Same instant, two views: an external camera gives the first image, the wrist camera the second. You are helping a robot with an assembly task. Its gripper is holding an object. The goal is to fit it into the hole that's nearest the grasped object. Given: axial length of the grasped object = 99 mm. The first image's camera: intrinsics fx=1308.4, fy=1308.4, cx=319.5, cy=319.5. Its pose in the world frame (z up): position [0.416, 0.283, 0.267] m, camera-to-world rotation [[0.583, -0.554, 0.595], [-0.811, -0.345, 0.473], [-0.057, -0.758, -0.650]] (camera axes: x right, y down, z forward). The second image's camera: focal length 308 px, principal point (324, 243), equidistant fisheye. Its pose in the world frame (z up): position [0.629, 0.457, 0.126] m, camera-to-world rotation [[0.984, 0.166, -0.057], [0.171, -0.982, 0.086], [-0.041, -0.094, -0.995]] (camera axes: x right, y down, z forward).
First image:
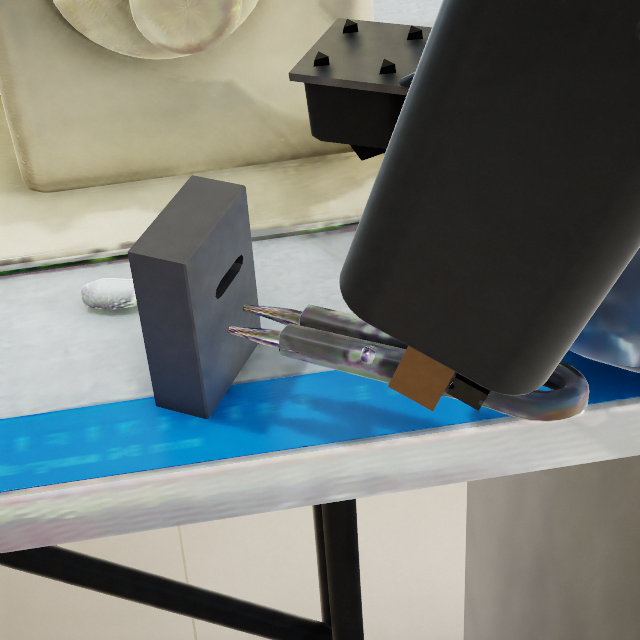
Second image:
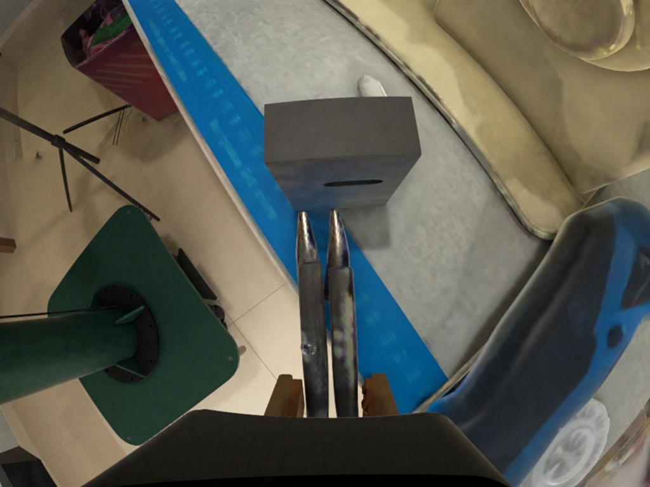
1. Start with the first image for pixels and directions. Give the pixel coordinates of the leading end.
(236, 317)

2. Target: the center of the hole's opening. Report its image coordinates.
(229, 276)

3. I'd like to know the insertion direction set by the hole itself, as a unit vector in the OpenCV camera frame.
[-0.92, -0.21, 0.32]

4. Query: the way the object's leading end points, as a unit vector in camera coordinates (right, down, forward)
[-0.92, -0.22, 0.32]

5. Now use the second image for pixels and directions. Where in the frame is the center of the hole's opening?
(353, 183)

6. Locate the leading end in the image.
(318, 210)

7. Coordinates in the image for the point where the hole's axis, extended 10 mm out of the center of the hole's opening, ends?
(356, 215)

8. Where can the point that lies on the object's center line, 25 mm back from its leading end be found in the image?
(323, 290)

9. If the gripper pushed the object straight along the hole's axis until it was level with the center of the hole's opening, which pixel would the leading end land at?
(317, 189)

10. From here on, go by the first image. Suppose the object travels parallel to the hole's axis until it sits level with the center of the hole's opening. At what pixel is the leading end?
(214, 312)

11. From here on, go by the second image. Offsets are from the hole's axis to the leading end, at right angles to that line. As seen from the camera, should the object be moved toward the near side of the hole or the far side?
near

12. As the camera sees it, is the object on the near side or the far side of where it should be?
the far side

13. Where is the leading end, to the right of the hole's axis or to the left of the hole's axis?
Left

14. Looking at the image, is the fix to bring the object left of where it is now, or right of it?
The fix is to bring it right.

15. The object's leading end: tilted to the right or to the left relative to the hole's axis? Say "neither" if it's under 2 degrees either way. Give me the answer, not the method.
neither

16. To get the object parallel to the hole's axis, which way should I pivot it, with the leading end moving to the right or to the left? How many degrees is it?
0 degrees

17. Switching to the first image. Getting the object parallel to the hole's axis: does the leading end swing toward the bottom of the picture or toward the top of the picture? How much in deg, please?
0 degrees
